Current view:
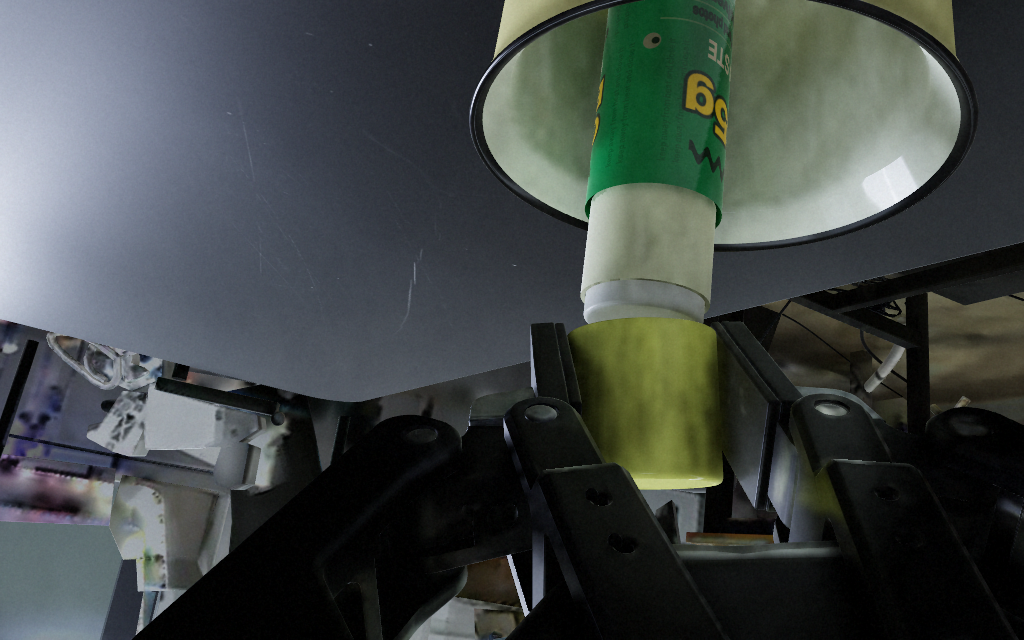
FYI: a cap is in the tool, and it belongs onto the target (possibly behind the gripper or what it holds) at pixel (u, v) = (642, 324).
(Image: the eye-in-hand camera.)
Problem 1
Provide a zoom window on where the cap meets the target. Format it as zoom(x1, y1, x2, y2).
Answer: zoom(500, 220, 820, 540)
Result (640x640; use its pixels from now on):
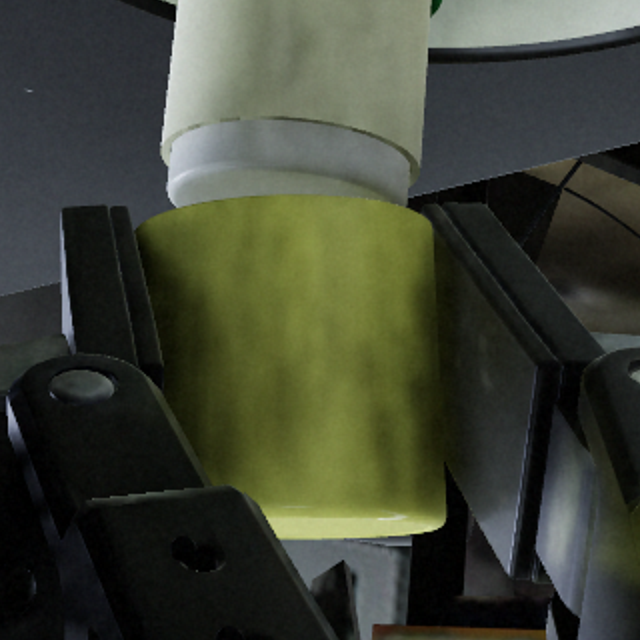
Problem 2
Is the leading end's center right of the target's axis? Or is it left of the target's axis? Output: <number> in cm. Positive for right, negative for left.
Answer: 0.0
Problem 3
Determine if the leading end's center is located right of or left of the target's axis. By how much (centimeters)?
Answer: 0.0 cm
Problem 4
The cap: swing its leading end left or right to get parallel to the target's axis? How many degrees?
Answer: Right, 7°
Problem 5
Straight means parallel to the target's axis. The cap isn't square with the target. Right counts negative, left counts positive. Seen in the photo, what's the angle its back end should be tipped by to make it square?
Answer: 7°
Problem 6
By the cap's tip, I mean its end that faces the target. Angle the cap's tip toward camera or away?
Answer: away
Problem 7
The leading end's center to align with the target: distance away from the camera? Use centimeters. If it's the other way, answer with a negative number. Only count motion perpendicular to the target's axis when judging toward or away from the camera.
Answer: 0.2
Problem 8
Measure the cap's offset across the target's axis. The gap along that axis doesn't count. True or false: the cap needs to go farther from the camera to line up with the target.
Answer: True
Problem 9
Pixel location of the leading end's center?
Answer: [280, 233]
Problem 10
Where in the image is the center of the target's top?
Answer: [284, 209]
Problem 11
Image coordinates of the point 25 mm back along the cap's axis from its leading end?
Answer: [288, 480]
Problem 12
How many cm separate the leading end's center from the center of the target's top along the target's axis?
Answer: 0.3 cm
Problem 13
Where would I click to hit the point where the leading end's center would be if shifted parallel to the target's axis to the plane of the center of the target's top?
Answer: [283, 201]
